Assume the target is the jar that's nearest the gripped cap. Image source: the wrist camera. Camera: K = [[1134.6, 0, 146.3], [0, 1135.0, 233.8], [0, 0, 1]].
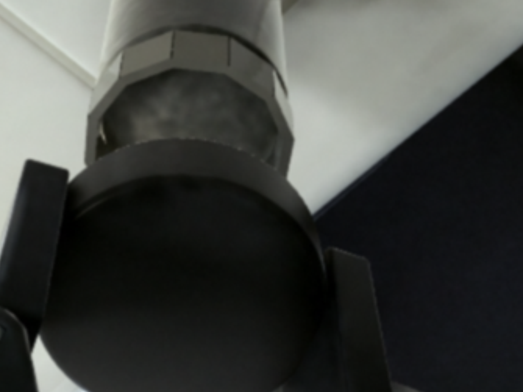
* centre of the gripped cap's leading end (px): [179, 262]
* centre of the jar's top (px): [187, 152]
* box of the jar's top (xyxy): [84, 59, 292, 234]
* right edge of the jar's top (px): [294, 157]

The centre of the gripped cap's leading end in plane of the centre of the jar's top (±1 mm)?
no
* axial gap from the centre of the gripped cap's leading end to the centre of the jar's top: 36.0 mm
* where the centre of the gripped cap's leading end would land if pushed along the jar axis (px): [185, 143]

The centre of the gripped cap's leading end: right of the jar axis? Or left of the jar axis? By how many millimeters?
left, 0.5 mm

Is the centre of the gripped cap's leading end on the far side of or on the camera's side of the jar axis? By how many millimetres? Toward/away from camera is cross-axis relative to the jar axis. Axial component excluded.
camera's side, 1.9 mm

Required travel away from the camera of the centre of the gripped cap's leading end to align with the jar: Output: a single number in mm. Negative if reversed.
1.9

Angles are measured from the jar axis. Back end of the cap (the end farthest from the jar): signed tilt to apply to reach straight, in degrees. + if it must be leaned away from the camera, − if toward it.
5°

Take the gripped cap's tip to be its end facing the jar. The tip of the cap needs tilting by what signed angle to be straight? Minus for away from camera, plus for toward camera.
+5°
